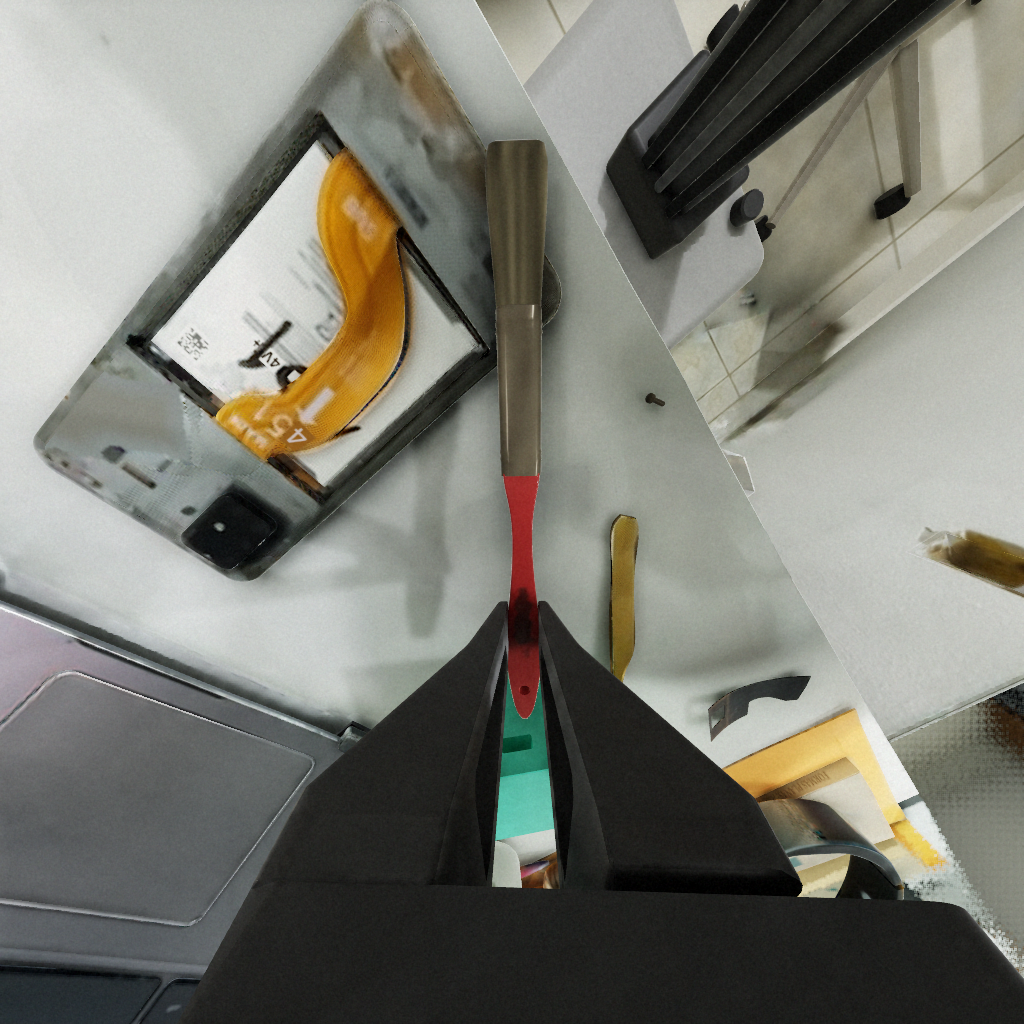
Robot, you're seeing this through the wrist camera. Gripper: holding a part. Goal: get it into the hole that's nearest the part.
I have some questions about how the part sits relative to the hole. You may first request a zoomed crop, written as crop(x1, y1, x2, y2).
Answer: crop(440, 620, 600, 780)
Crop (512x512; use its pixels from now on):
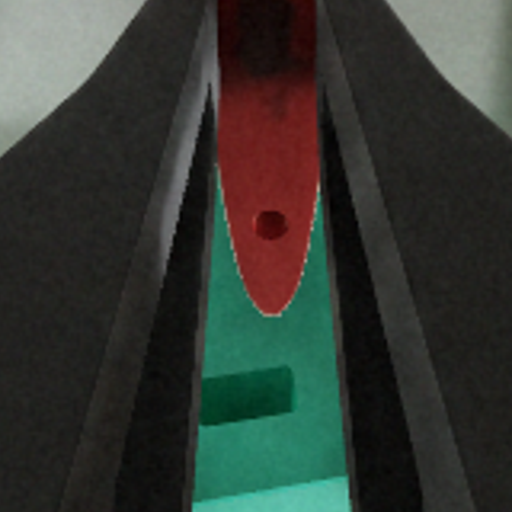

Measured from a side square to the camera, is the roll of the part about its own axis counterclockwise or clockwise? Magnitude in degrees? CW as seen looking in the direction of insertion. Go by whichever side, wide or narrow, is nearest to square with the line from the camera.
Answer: 1° counterclockwise

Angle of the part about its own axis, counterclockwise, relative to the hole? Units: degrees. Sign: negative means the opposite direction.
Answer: -8

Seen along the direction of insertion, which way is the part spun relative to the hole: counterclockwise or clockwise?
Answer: It's spun clockwise.

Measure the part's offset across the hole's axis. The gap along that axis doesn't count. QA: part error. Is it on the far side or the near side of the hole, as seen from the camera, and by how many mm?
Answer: Far side, 1.7 mm

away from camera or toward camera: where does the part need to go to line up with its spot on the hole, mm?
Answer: toward camera, 1.7 mm

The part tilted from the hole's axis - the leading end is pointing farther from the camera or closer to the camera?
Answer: closer
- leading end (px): (271, 300)
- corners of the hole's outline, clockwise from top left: (193, 380), (291, 364), (299, 411), (197, 428)
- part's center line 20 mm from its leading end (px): (268, 170)
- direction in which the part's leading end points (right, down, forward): [0.03, 0.96, 0.28]
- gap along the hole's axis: 16.5 mm
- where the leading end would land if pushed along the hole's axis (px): (272, 380)
